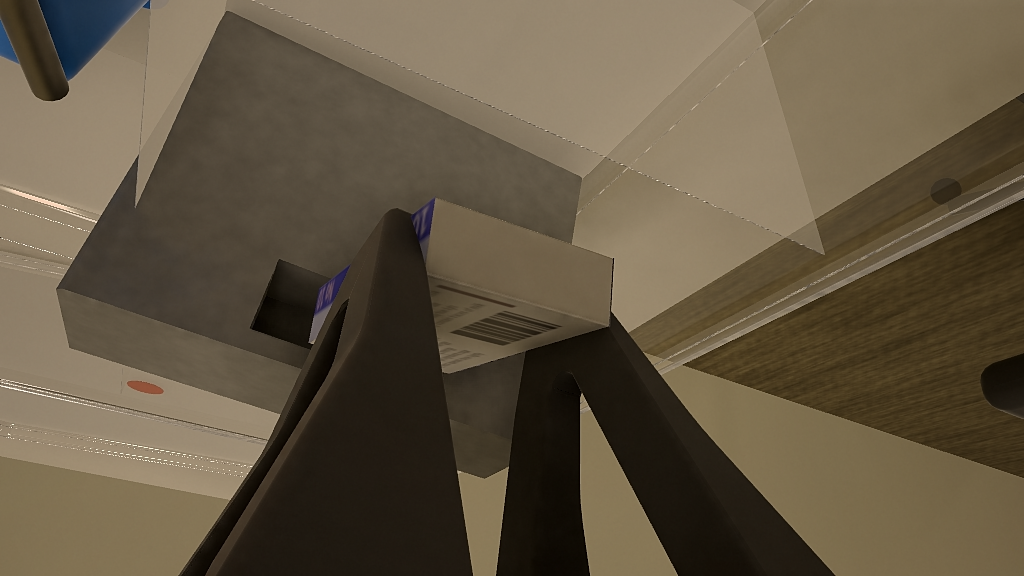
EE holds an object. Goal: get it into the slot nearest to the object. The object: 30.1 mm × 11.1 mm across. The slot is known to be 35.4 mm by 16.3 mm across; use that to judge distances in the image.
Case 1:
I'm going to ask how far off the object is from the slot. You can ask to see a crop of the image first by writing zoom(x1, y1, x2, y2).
zoom(140, 0, 660, 520)
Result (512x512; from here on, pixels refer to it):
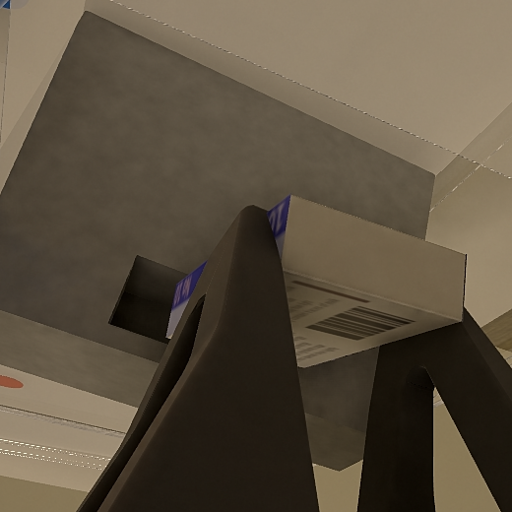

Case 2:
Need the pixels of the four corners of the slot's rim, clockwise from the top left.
(136, 254), (294, 314), (277, 382), (107, 323)

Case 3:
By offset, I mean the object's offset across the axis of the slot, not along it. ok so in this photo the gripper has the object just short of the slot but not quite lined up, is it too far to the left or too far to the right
too far to the right

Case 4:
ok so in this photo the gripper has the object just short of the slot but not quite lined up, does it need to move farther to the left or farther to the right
farther to the left

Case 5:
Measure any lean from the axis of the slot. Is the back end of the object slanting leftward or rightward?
It slants rightward.

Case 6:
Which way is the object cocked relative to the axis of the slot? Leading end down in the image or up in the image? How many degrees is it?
up, 10°

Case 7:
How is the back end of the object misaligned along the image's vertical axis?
Tilted down

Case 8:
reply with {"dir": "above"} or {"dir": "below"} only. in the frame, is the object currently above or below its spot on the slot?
{"dir": "below"}

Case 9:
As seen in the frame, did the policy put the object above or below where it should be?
Below

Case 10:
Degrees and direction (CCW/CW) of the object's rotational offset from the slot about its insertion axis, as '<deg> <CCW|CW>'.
10 CCW

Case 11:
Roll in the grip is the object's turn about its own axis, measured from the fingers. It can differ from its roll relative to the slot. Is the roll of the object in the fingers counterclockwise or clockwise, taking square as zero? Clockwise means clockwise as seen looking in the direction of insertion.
counterclockwise

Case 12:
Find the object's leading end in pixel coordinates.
(243, 327)

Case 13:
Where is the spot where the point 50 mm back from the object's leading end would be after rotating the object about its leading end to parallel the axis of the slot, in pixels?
(339, 203)

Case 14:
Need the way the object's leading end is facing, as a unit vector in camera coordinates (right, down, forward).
[-0.52, 0.23, 0.82]

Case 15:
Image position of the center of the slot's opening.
(207, 318)
